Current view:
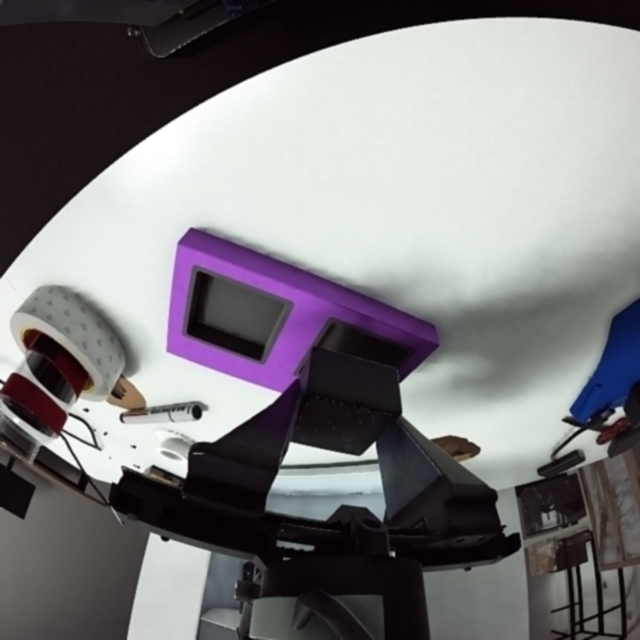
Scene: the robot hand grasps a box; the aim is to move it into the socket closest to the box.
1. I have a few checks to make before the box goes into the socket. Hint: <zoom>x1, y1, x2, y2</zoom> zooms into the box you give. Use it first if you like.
<zoom>260, 230, 510, 480</zoom>
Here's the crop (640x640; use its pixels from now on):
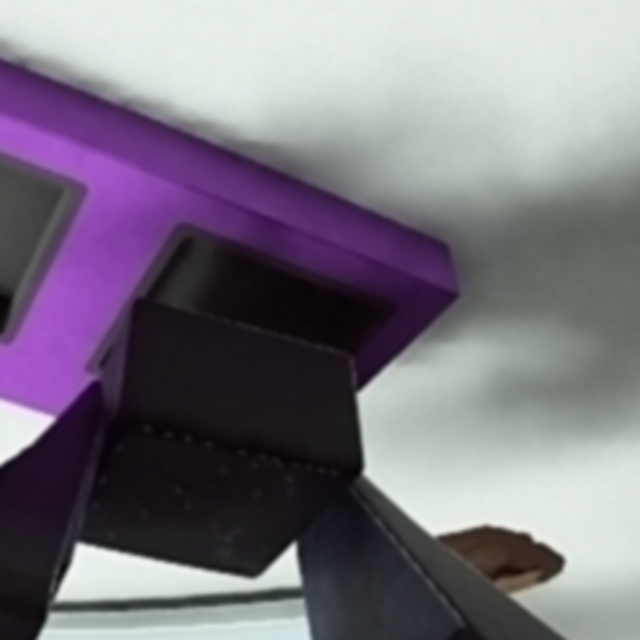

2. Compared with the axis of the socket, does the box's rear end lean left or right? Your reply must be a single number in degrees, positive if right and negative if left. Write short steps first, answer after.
Leading end at (205, 394)
30 mm back along its center line: (200, 511)
If it were straight, that would be at (199, 515)
The difference has a component of 1.3 px right
At about 5.04 px/mm, that's 1.3 / 5.04 = 0.3 mm
Its rear end leans asin(0.3 / 30) = 1° that way, so its leading end points left
Answer: 1

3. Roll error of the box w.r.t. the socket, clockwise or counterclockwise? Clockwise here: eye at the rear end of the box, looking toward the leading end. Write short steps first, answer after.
Across its leading end, its midline runs from (102, 367) to (303, 419)
Matched to the socket, that would run from (105, 360) to (298, 425)
So it's rolled about 6° counterclockwise
Answer: Counterclockwise

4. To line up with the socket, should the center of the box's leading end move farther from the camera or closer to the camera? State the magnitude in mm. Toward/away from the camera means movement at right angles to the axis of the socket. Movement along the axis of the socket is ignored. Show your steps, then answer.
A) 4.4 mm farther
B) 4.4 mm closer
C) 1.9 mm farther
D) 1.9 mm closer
Leading end at (205, 394), socket at (234, 342)
Gap along the axis ≈ 17.0 mm
Pushed straight in, it lands at (208, 336)
Its miss has a component of 5.2 px closer to the camera
Scale that way ≈ 2.69 px/mm
Offset = 5.2 / 2.69 = 1.9 mm
Answer: C

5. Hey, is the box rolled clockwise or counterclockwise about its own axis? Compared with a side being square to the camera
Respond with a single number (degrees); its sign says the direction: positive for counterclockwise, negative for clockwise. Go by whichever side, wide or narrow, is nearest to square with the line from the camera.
-19
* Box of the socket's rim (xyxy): [96, 234, 385, 423]
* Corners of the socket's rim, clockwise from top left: (185, 234), (385, 310), (271, 423), (96, 368)
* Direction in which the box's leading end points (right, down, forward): [0.08, -0.64, 0.77]
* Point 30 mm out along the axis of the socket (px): (232, 450)
